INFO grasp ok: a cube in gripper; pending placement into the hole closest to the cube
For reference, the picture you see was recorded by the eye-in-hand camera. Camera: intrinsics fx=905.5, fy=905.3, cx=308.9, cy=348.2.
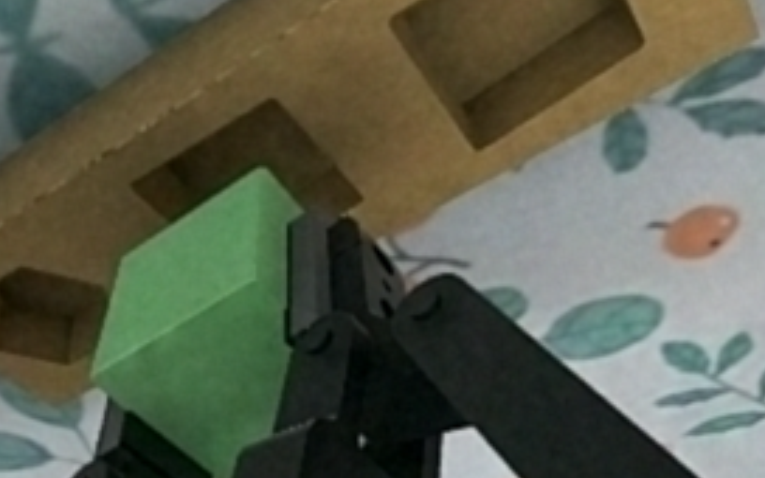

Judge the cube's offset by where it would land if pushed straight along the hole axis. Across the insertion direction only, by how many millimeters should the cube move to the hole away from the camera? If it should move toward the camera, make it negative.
-2.4 mm

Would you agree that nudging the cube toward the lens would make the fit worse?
No

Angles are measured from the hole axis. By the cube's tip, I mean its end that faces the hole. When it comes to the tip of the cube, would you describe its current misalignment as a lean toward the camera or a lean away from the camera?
Away

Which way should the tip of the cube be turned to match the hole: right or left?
Left

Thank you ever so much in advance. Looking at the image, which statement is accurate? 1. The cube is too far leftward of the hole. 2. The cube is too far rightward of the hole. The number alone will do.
1

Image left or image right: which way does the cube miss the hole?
Image left

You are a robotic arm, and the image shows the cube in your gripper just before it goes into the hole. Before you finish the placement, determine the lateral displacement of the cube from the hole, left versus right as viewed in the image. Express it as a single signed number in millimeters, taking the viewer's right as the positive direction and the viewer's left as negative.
-2.1 mm
